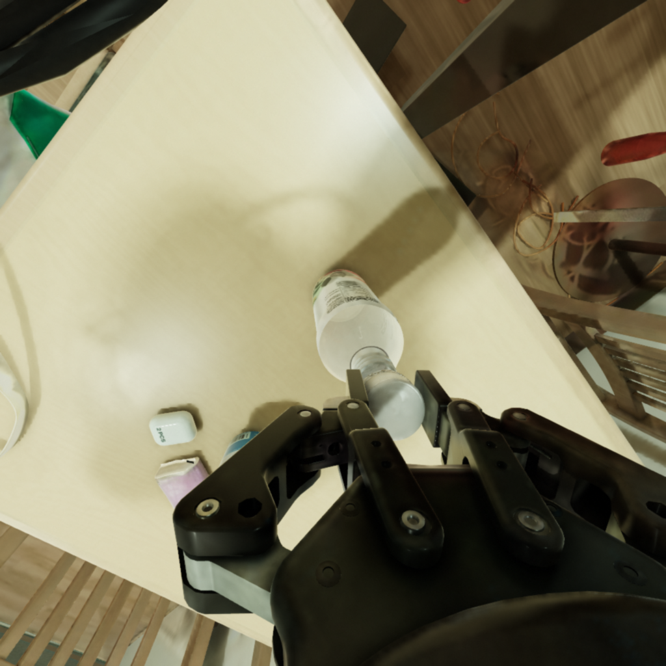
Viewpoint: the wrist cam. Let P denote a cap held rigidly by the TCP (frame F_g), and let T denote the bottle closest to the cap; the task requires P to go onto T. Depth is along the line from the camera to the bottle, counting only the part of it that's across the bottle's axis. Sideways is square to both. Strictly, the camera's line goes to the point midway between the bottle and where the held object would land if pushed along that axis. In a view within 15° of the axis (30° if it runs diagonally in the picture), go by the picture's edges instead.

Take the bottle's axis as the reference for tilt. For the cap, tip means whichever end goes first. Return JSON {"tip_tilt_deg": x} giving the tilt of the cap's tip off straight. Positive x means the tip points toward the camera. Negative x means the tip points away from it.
{"tip_tilt_deg": -21}
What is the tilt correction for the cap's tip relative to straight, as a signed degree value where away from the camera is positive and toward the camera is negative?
-21°
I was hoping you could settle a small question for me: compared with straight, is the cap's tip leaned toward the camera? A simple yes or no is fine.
No
